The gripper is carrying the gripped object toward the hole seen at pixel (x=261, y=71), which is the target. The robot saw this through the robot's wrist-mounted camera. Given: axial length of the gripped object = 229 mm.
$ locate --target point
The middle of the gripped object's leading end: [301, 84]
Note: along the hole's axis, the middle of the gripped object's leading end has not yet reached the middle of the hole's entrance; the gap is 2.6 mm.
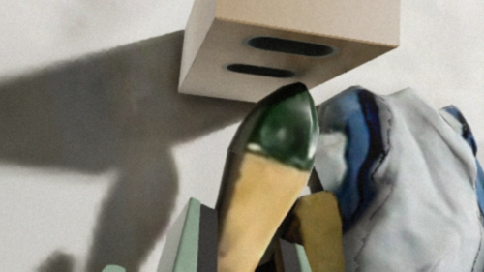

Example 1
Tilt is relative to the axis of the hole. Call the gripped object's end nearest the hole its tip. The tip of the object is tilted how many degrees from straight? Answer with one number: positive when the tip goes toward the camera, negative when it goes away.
-5°
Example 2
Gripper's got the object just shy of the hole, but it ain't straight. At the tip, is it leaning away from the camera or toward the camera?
Away
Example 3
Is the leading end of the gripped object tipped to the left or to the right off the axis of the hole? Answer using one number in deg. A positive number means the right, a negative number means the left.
+19
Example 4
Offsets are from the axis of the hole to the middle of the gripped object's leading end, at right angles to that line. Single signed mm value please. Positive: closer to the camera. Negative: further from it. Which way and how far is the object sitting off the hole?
-9
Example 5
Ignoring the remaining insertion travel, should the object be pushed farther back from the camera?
No.
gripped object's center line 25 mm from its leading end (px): [280, 134]
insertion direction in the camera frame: [0.09, -0.98, 0.18]
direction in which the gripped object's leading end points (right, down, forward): [0.41, -0.89, 0.22]
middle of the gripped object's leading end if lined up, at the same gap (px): [261, 77]
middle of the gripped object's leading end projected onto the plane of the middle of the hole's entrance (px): [301, 78]
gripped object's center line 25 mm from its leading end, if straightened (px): [298, 139]
